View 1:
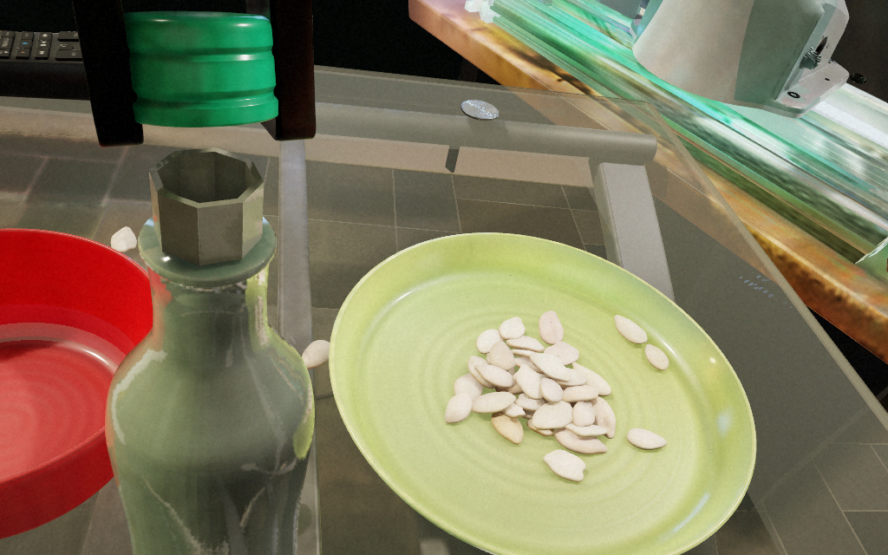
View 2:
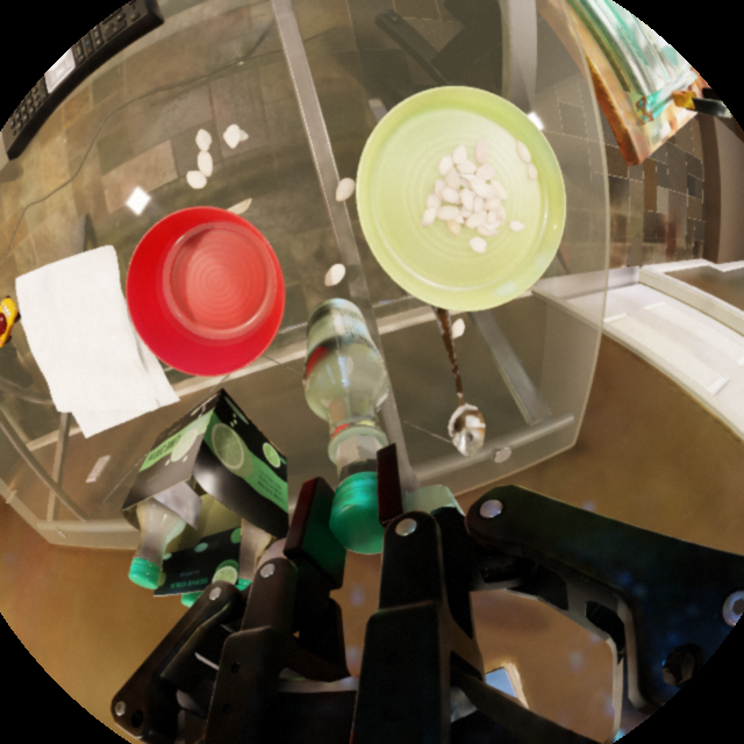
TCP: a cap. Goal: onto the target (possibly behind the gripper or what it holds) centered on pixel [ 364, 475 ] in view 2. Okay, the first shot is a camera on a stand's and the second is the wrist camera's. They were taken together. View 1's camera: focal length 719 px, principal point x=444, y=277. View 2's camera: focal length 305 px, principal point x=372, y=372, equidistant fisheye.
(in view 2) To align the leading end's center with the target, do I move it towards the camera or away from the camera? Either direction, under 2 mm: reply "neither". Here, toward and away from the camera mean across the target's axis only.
neither
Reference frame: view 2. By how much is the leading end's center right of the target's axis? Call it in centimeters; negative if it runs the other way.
-0.01
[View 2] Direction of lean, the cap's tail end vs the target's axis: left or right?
Left
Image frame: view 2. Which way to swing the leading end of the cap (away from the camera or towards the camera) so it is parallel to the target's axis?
Towards
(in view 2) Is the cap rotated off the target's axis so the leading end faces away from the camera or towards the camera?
Away
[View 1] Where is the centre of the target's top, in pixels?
x=207, y=176
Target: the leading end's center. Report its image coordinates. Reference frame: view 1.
x=205, y=115
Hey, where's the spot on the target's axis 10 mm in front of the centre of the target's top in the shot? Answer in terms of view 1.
x=205, y=128
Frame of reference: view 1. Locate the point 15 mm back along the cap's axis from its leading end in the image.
x=196, y=25
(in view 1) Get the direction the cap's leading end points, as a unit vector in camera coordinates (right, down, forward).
[-0.02, 0.93, 0.36]
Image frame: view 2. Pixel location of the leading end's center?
x=369, y=500
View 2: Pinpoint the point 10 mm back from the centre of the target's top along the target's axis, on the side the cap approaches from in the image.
x=368, y=495
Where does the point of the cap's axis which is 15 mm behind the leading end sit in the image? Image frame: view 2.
x=368, y=526
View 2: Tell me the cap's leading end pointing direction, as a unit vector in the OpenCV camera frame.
[0.01, -0.21, 0.98]
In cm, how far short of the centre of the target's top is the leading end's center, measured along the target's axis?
1.24 cm
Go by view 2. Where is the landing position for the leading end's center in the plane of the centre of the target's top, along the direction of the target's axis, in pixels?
x=363, y=475
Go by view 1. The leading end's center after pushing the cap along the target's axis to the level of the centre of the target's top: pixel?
x=207, y=175
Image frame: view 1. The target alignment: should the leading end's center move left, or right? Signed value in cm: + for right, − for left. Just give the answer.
0.00
